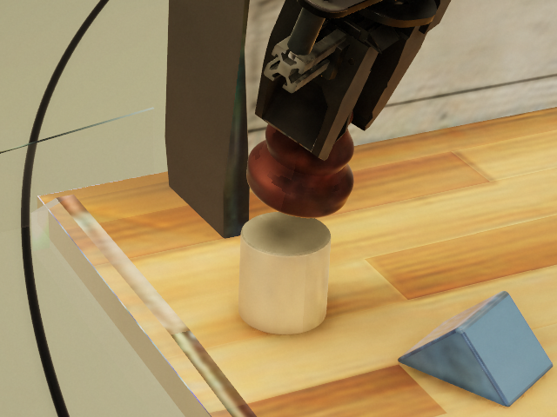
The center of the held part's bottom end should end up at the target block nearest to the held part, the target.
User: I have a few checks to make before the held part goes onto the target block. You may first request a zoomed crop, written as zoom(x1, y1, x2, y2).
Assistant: zoom(220, 70, 410, 260)
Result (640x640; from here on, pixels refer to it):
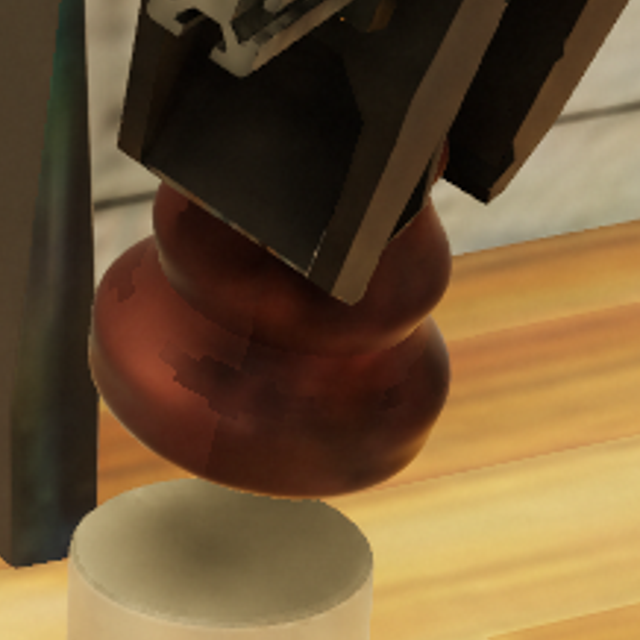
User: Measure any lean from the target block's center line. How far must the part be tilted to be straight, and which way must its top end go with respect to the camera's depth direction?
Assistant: 6.7 degrees, top end away from the camera
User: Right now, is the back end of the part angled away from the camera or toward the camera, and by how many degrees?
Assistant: Toward the camera, 6.7 degrees
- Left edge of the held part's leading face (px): (92, 378)
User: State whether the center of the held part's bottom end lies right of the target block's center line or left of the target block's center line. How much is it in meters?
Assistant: Right, 0.0021 m
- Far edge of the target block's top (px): (226, 473)
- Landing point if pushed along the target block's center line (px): (244, 552)
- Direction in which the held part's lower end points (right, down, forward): [-0.23, 0.79, 0.57]
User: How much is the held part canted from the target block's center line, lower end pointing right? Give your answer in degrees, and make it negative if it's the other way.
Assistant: -10.9
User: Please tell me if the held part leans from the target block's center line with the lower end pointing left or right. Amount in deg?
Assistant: Left, 10.9 deg
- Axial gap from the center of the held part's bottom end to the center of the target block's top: 0.0149 m
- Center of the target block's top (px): (222, 546)
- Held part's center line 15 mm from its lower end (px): (290, 279)
